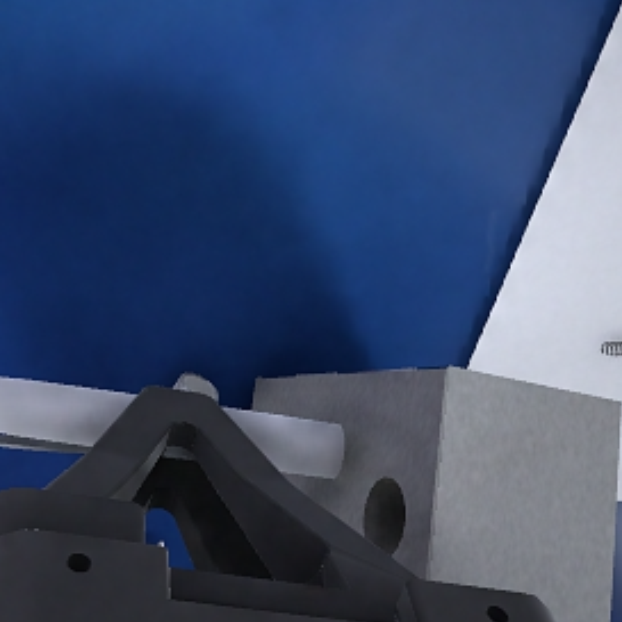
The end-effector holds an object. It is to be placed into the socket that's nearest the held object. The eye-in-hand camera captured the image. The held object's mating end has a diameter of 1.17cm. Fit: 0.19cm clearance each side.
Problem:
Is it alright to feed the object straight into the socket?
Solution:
No. Tilt the object's rear end 9.9° nearer to the camera, pivoting on its leading end. Shift the object 11.5 mm toward the bottom of the picture and 18.8 mm nearer to the camera. Then slide it straight in.
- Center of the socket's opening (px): [383, 517]
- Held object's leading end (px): [335, 451]
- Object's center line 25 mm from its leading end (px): [221, 436]
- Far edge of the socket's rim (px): [363, 513]
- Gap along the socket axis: 1.9 mm
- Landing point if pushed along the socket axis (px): [343, 452]
